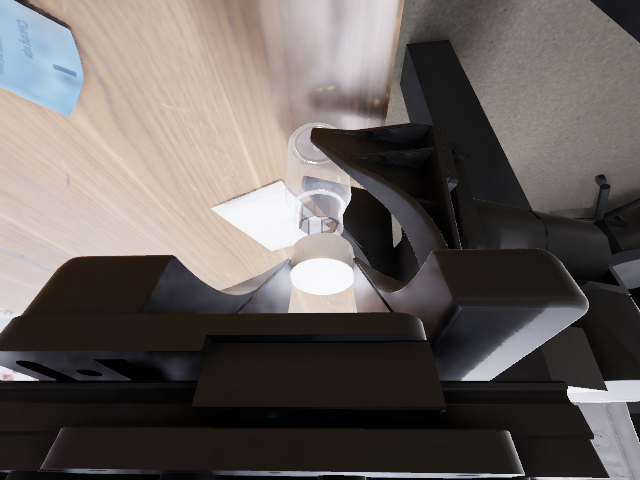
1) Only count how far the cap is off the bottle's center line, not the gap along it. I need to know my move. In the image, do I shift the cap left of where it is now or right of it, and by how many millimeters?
Left of it, 2.2 mm

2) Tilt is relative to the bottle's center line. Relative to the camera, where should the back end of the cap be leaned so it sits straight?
Away from the camera

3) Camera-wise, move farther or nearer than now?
Farther
